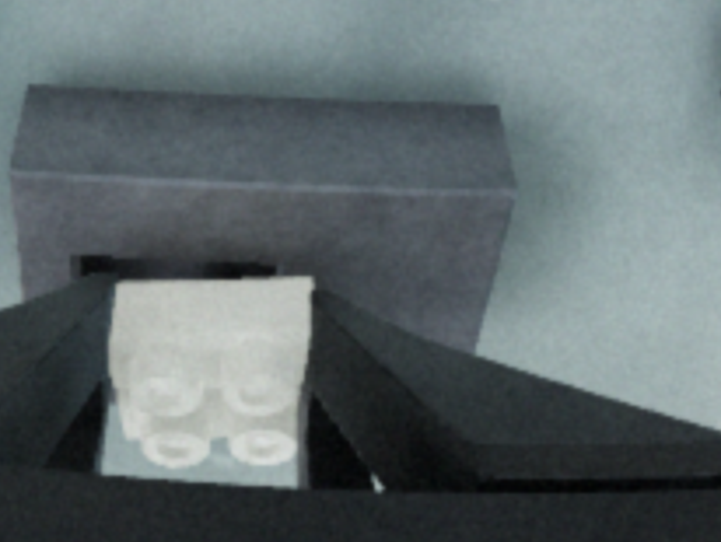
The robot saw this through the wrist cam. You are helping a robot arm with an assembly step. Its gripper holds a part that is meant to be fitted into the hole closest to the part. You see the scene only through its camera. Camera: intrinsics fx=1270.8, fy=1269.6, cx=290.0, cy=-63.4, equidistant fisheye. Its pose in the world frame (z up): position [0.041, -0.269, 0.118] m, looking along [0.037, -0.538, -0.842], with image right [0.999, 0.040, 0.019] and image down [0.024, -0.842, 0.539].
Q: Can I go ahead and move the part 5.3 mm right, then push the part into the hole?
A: No. That move goes the wrong way. Turn the part 6 deg clockwise, as seen from its rear end. Shift the part 5.3 mm left. Then slide it straight in.
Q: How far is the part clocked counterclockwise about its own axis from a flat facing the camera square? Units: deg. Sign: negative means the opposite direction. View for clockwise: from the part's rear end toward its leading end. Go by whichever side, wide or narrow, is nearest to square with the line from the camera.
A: 5
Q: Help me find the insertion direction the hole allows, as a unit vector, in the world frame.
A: [0.00, 0.00, -1.00]
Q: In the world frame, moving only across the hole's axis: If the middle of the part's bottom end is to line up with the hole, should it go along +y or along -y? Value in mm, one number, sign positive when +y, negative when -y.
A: -0.1
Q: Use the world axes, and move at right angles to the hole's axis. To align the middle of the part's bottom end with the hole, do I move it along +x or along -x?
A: -x
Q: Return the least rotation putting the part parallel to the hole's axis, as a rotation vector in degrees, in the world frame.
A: [-1, 0, 0]
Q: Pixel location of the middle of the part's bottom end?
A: (217, 327)
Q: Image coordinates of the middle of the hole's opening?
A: (175, 320)
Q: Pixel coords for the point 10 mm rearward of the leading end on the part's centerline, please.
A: (216, 392)
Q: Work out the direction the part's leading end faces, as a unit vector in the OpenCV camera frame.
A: [-0.02, -0.55, 0.83]
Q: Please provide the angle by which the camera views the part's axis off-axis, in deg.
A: 51 deg
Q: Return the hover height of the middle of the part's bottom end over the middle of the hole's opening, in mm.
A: 1.0 mm
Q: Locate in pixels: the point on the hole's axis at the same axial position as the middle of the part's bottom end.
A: (174, 327)
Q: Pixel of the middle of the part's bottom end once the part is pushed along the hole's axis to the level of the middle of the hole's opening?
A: (218, 321)
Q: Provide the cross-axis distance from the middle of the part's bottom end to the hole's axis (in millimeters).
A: 5.3 mm
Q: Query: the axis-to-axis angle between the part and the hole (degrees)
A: 1 deg
